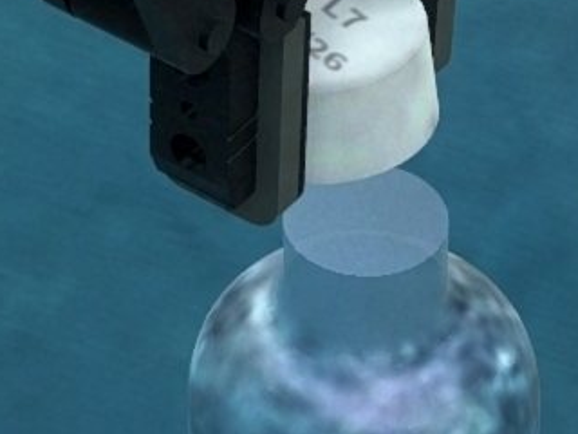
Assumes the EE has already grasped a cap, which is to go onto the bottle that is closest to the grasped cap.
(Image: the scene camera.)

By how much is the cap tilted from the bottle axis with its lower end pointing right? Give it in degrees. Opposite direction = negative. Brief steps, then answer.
Lower end at (331, 120)
10 mm back along its center line: (324, 65)
If it were straight, that would be at (332, 69)
The difference has a component of 7.3 px left
At about 6.82 px/mm, that's 7.3 / 6.82 = 1.1 mm
Its top leans asin(1.1 / 10) = 6° that way, so its lower end points right
Answer: 6
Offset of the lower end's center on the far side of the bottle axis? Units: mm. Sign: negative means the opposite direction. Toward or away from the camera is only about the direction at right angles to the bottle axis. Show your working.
Lower end at (331, 120), bottle at (365, 219)
Gap along the axis ≈ 32.3 mm
Pushed straight on, it lands at (328, 278)
Its miss has a component of 60.1 px towards the camera
Scale that way ≈ 4.41 px/mm
Offset = 60.1 / 4.41 = 13.6 mm
Answer: -13.6
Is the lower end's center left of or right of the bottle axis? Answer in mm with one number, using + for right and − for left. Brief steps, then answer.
Lower end at (331, 120), bottle at (365, 219)
Gap along the axis ≈ 32.3 mm
Pushed straight on, it lands at (328, 278)
Its miss has a component of 35.8 px left
Scale that way ≈ 6.44 px/mm
Offset = 35.8 / 6.44 = 5.6 mm
Answer: -5.6
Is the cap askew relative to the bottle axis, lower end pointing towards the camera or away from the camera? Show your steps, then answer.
Lower end at (331, 120)
10 mm back along its center line: (324, 65)
If it were straight, that would be at (332, 69)
The difference has a component of 4.1 px away from the camera
At about 4.44 px/mm, that's 4.1 / 4.44 = 0.9 mm
Its top leans asin(0.9 / 10) = 5° that way, so its lower end points towards the camera
Answer: Towards
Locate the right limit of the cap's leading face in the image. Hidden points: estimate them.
(439, 113)
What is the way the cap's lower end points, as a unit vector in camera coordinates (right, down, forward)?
[0.10, 0.78, 0.62]
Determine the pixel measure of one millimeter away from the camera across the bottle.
4.3
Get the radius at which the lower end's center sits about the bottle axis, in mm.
14.7
